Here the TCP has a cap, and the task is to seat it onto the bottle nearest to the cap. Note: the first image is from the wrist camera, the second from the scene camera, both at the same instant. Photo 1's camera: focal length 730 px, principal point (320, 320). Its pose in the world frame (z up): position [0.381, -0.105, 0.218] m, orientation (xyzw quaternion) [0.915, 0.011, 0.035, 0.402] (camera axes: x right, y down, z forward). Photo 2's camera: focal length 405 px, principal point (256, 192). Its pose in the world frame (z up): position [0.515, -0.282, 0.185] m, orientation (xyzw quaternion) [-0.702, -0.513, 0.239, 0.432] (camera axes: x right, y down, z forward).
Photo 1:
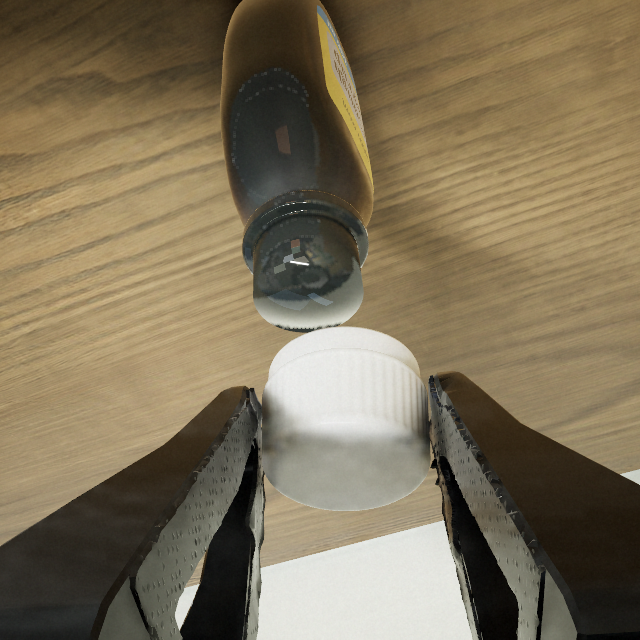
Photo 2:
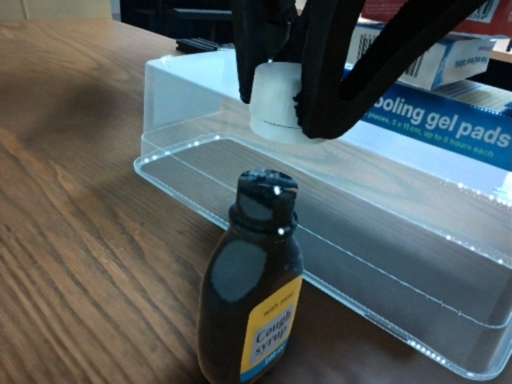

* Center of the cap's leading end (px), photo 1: (344, 376)
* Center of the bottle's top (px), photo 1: (308, 296)
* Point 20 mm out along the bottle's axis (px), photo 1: (313, 368)
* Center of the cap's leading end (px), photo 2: (290, 130)
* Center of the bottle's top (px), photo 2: (267, 183)
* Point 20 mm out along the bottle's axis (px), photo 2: (274, 136)
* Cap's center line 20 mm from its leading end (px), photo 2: (298, 73)
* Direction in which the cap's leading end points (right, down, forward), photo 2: [-0.10, 0.89, 0.45]
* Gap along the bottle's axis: 2.5 cm
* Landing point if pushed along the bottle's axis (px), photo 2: (280, 189)
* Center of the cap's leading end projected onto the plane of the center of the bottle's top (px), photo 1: (335, 286)
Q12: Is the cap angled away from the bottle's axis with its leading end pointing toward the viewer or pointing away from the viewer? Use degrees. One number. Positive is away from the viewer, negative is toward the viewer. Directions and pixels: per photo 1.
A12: 1.5
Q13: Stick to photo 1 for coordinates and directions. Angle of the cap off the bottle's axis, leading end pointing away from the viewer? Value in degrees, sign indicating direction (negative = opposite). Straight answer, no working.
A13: 1.5
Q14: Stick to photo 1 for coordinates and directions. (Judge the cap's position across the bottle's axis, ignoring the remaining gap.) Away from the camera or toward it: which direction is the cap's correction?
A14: Away from the camera.
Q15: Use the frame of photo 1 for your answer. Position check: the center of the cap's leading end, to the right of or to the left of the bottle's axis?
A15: Right
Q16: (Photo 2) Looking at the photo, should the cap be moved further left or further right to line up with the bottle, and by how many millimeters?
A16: Further left, 5 mm
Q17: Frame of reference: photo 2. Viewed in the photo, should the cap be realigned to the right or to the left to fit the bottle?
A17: Left
